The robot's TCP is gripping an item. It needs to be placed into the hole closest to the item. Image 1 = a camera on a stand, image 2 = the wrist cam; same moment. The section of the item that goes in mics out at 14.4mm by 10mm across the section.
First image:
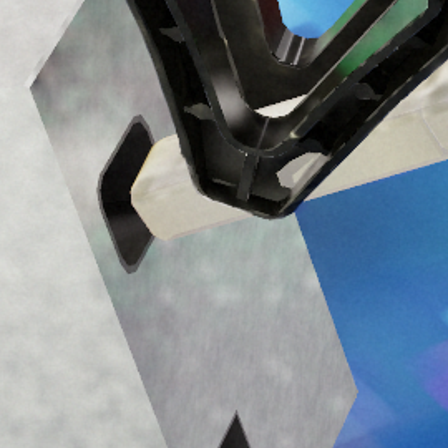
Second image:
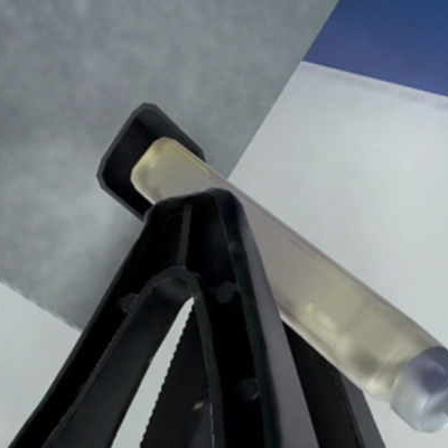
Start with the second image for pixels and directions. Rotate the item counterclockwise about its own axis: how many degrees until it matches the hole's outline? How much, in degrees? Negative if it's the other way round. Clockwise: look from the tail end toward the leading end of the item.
-3

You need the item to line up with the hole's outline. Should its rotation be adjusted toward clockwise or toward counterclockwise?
It should be adjusted toward clockwise.

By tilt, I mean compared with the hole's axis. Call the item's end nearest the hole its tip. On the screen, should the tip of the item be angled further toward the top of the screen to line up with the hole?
No

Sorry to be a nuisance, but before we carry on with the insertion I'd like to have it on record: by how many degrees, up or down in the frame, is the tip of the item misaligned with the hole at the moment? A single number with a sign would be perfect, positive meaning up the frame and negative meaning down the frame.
+12°

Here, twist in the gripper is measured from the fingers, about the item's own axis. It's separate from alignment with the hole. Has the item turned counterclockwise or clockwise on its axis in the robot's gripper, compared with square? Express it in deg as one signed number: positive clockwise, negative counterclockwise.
1

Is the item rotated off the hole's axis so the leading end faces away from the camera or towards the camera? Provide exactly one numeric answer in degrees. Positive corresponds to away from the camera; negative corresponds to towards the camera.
2
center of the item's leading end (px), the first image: (153, 193)
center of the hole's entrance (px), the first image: (134, 193)
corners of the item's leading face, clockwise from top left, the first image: (151, 138), (184, 188), (155, 248), (121, 198)
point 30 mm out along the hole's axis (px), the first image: (330, 175)
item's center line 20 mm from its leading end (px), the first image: (270, 157)
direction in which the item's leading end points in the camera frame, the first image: [-0.77, 0.26, 0.58]
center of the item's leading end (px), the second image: (164, 171)
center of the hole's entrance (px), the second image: (153, 168)
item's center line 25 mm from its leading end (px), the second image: (258, 247)
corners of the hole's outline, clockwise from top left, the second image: (145, 100), (206, 160), (161, 231), (95, 177)
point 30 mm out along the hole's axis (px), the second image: (289, 224)
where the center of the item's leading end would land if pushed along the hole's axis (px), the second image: (154, 166)
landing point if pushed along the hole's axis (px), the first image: (135, 194)
